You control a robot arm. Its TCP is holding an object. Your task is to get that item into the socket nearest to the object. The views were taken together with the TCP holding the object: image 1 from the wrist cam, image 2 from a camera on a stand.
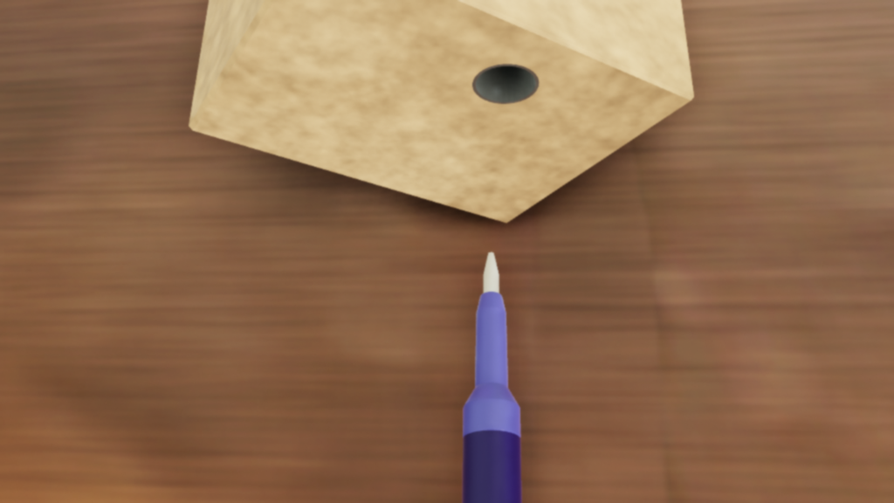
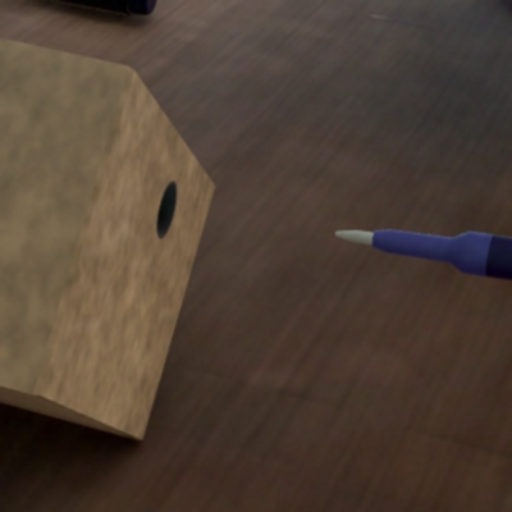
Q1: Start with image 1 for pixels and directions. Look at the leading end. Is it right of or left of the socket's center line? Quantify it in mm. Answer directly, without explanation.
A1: 2.0 mm left

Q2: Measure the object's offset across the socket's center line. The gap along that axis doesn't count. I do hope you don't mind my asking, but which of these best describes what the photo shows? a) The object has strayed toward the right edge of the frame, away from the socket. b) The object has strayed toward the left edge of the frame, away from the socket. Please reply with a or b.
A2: b

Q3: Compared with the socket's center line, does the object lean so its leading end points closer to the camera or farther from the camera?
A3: farther

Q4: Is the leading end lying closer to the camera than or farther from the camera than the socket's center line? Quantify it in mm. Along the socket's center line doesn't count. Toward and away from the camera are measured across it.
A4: 3.2 mm closer

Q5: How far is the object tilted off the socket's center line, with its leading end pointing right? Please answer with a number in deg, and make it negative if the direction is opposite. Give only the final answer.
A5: 0.5

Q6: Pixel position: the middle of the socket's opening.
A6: (505, 84)

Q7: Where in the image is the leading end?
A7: (491, 253)

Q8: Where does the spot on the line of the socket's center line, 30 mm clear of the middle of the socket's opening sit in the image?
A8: (511, 320)

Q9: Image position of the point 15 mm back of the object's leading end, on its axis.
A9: (491, 388)

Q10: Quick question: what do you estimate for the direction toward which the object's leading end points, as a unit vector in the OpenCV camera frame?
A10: [0.02, -0.86, 0.51]

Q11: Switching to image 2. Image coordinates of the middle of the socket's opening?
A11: (166, 209)

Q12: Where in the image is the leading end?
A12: (335, 233)

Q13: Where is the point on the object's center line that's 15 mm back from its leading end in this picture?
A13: (450, 250)

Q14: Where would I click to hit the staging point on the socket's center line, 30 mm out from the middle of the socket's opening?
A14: (382, 261)

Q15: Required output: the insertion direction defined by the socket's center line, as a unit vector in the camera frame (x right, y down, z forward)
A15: [-0.95, -0.25, 0.20]

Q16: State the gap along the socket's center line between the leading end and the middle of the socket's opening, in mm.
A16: 23.7

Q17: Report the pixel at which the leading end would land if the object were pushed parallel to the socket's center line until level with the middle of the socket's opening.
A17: (164, 192)

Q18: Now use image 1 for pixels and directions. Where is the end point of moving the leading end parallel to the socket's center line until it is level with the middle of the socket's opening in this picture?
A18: (488, 68)
